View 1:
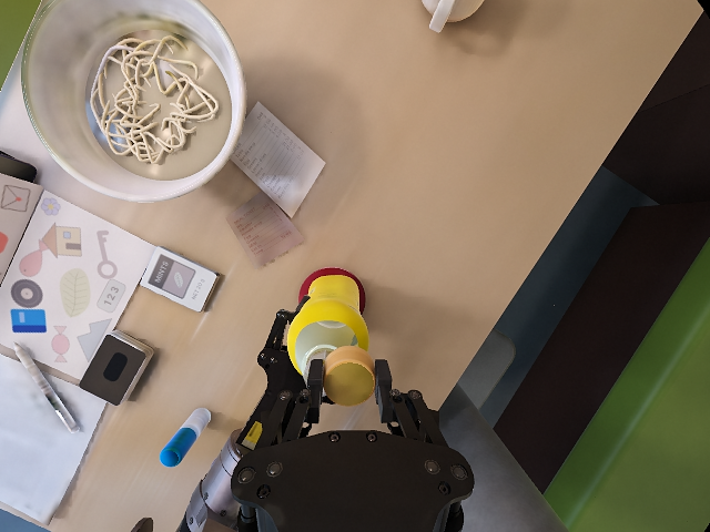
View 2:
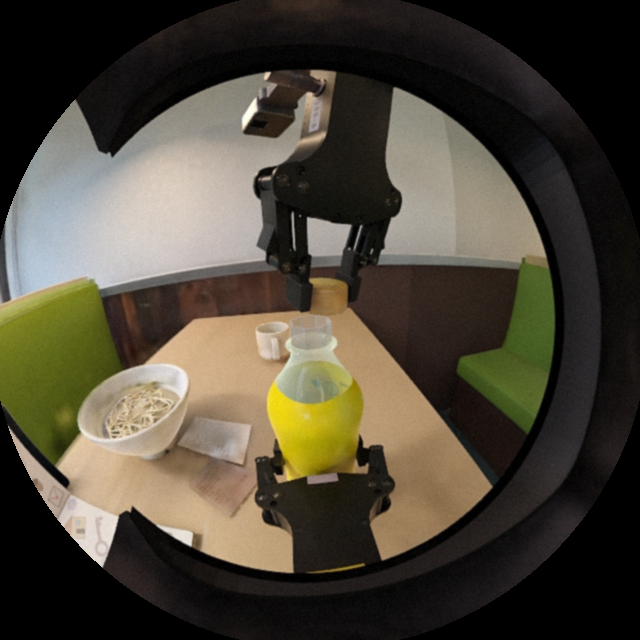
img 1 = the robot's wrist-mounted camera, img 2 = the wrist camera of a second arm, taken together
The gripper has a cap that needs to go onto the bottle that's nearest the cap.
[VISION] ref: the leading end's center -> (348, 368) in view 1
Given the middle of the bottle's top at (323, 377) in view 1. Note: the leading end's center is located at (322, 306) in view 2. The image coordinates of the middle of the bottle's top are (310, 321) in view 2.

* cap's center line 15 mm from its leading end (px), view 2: (323, 284)
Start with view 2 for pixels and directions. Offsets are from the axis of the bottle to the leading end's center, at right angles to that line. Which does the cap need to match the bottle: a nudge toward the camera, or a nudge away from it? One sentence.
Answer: It needs a nudge toward the camera.
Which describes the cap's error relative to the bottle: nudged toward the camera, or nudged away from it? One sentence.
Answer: It's nudged away from the camera.
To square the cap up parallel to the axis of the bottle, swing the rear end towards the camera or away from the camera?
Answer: away
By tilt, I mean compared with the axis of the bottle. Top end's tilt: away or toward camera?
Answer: toward
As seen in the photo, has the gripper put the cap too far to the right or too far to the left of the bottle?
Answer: It has put it too far to the right.
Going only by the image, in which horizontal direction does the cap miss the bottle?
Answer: Rightward
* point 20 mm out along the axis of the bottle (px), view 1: (321, 394)
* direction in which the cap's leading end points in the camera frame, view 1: [-0.05, -0.23, 0.97]
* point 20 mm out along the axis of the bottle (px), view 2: (308, 288)
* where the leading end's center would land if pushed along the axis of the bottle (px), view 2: (323, 313)
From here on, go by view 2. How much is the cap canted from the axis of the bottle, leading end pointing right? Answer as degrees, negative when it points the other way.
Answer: -4
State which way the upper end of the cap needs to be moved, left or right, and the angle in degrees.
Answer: Left, 4 degrees
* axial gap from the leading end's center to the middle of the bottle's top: 4.3 mm
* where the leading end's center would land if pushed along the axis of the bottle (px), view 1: (348, 365)
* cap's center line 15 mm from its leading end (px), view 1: (349, 383)
